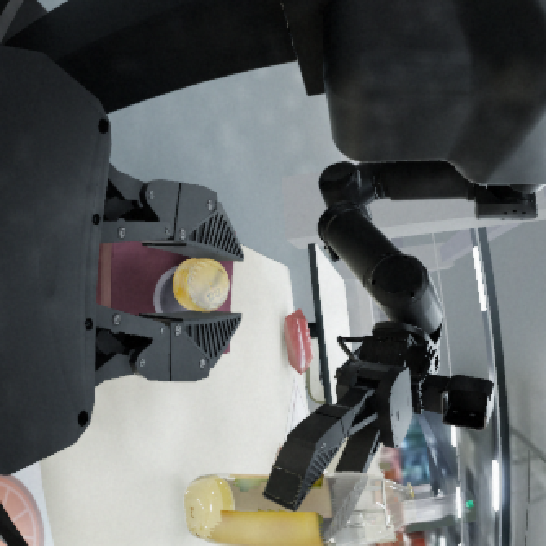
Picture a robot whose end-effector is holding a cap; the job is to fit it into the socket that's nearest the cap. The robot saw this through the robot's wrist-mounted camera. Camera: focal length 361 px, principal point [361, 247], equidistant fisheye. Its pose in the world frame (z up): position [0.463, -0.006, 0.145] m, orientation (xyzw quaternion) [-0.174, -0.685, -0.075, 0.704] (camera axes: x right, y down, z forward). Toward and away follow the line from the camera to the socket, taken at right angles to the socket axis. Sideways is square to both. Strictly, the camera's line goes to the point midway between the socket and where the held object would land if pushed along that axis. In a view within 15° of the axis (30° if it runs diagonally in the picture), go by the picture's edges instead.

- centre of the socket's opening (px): [183, 297]
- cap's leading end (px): [194, 284]
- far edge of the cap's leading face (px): [213, 293]
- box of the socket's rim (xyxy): [159, 270, 206, 323]
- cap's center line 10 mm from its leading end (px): [203, 284]
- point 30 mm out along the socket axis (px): [207, 309]
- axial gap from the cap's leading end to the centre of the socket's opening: 7.1 mm
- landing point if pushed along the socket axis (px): [189, 282]
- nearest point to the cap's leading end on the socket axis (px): [188, 300]

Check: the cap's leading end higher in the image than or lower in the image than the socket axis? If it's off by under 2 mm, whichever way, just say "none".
higher

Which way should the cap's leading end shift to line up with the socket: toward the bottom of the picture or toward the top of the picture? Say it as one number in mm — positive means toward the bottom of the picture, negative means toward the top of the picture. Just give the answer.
10.0

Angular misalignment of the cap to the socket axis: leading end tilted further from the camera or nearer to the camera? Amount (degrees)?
1° nearer

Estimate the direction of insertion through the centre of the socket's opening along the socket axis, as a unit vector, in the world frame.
[-0.63, 0.00, -0.77]

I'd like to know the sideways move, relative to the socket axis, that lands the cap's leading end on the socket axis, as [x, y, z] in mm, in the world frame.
[5.3, 7.4, -4.3]

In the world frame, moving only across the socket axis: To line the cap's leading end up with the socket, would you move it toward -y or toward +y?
+y

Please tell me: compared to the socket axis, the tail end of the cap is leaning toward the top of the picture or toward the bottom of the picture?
up
